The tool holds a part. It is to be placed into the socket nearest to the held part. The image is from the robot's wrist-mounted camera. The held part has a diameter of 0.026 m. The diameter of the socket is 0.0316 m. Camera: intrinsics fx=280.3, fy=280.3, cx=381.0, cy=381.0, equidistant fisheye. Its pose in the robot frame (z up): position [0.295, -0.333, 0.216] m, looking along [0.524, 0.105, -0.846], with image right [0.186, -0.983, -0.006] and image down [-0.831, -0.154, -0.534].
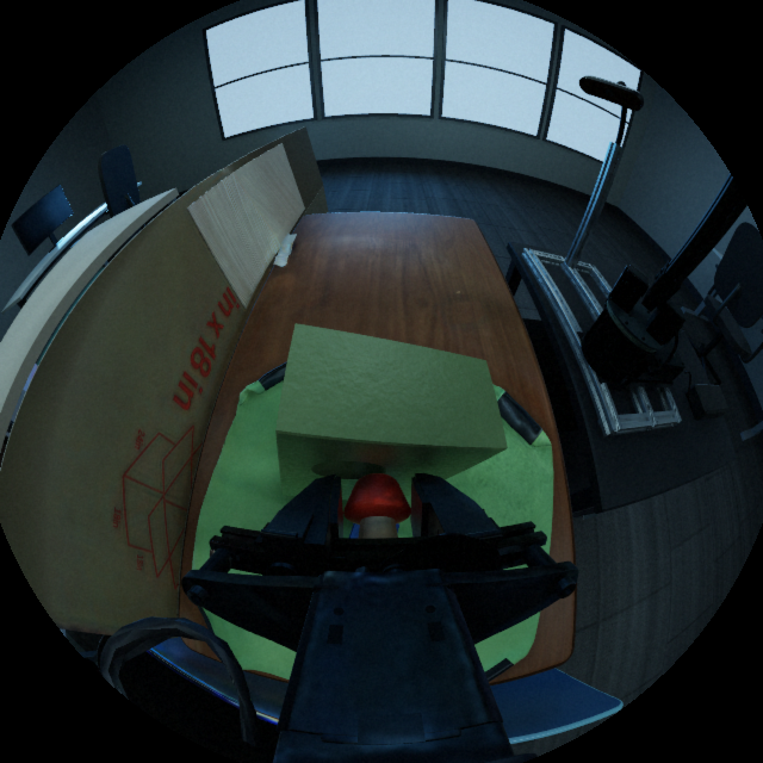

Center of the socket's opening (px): [348, 471]
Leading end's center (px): [376, 478]
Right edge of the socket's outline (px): [386, 471]
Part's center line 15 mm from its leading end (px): [377, 512]
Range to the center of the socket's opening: 12.0 cm
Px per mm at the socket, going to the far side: 0.6
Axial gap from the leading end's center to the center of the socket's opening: 3.3 mm
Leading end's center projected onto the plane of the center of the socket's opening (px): [376, 471]

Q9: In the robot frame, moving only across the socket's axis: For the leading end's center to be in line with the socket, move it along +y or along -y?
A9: +y

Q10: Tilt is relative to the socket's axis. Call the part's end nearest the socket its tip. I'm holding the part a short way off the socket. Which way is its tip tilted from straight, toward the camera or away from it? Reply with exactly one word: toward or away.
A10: away

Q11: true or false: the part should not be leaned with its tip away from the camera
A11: true

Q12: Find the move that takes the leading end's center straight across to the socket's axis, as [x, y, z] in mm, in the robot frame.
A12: [-2.5, 11.3, 0.1]

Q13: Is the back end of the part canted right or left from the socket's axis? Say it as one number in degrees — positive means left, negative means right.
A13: 1

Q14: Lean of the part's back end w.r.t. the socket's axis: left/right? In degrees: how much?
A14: Left, 1°

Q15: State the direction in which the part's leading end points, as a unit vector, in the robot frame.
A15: [0.94, 0.21, -0.25]
